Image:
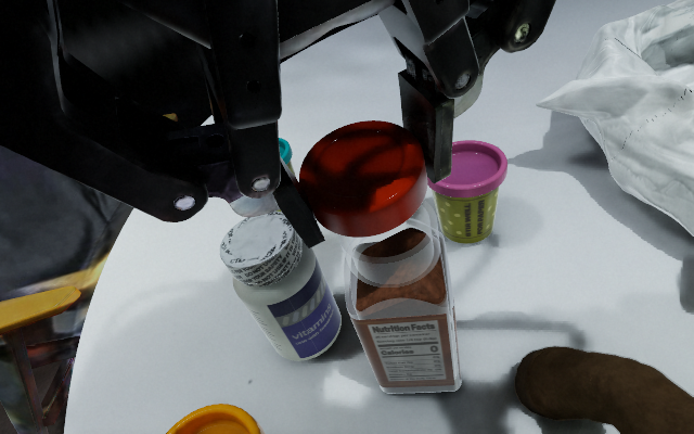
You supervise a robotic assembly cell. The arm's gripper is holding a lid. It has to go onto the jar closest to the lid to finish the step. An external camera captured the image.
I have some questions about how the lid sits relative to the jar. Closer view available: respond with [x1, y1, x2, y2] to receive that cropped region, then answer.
[260, 110, 470, 320]
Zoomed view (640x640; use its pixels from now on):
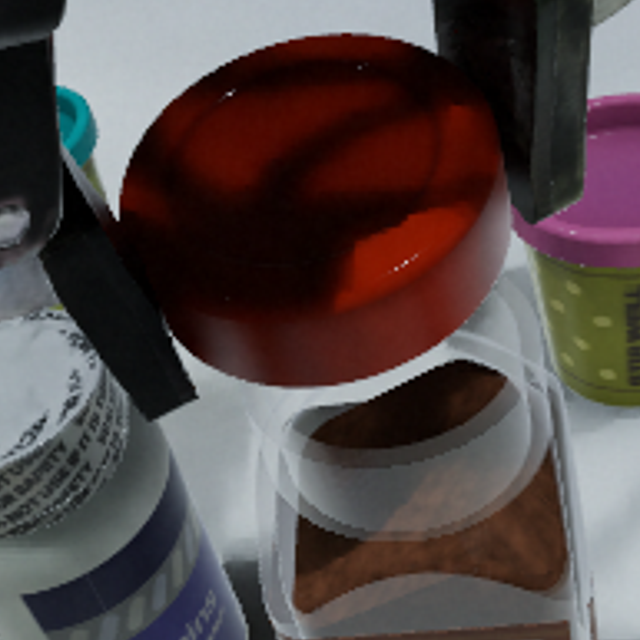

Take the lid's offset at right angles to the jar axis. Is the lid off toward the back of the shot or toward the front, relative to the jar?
Toward the back

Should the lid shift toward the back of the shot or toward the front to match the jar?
Toward the front

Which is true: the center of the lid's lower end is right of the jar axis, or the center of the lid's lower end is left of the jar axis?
Left

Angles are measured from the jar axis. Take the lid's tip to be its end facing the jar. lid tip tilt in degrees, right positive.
1.7

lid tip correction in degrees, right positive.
-1.7

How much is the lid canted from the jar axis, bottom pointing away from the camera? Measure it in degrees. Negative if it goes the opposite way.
9.5

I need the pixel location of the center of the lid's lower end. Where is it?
[326, 237]

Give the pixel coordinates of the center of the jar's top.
[385, 347]

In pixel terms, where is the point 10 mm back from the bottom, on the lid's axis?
[308, 181]

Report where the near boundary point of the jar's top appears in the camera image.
[415, 460]

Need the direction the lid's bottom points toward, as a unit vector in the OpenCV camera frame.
[0.24, 0.59, 0.77]

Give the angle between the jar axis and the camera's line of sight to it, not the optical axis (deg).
46.4

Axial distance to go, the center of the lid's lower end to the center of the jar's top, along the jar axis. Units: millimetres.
14.5 mm

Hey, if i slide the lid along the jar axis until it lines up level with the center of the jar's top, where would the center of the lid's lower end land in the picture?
[348, 323]

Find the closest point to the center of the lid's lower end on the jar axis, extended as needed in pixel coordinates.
[364, 259]

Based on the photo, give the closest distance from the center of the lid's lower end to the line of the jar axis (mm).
7.0
